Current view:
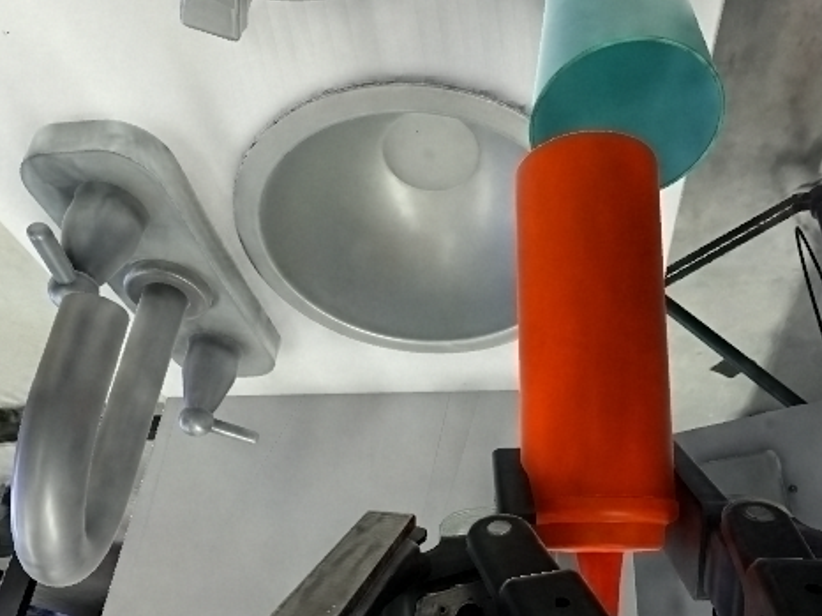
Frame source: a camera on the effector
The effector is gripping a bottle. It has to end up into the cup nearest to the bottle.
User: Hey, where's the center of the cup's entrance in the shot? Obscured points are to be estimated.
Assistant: (624, 129)

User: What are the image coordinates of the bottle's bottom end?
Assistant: (585, 171)

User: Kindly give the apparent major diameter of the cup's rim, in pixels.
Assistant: 192 px

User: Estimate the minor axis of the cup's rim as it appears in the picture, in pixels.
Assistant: 150 px

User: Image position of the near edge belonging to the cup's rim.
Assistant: (620, 43)

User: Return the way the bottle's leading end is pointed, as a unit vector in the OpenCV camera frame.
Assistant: [0.00, -0.98, 0.21]

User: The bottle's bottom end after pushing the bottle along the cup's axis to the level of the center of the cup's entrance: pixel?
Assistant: (583, 135)

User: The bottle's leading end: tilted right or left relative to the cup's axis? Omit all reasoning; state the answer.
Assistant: right

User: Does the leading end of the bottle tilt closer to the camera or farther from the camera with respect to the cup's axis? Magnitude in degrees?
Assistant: closer, 17°

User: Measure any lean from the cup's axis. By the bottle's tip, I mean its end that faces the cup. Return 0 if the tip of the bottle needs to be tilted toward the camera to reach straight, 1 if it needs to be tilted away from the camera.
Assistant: 1

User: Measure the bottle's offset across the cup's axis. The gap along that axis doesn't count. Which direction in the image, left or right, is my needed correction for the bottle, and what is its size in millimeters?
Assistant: Right, 10 mm
